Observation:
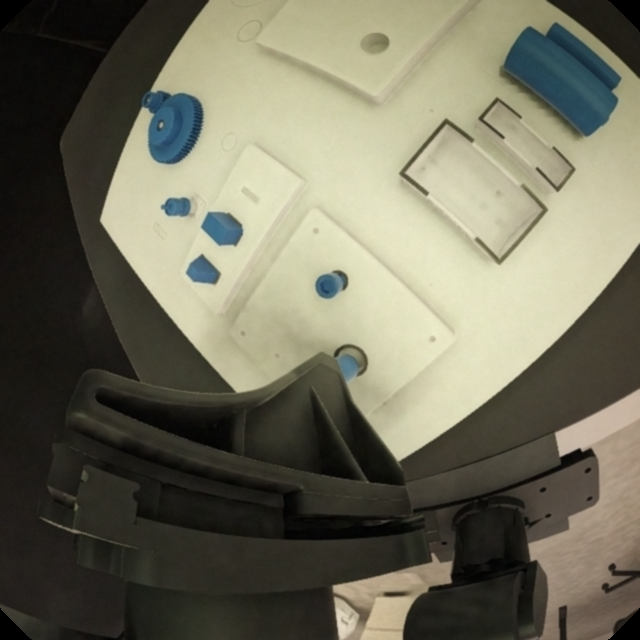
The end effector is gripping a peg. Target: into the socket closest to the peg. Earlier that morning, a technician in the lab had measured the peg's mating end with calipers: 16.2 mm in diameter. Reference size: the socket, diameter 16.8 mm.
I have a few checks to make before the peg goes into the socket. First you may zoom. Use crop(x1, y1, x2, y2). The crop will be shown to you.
crop(280, 300, 380, 400)
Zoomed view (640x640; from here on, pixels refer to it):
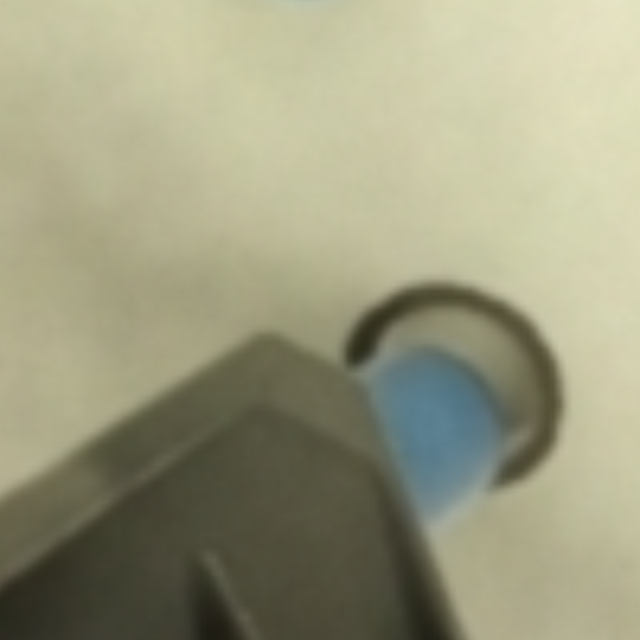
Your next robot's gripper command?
Swing the peg's tail end 6° right and 8° down in the image, pivoting on its leading end. Shift the peg 1 mm right and 2 mm up in the image. Then push it straight in.
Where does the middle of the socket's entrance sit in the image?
(453, 390)
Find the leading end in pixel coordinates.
(427, 427)
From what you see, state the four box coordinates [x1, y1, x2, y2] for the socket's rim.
[369, 306, 539, 471]
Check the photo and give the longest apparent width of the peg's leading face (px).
171
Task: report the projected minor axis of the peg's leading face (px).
151
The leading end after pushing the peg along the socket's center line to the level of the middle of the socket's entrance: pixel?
(444, 405)
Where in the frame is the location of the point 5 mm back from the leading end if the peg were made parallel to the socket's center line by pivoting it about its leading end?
(410, 450)
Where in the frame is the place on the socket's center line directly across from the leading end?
(436, 412)
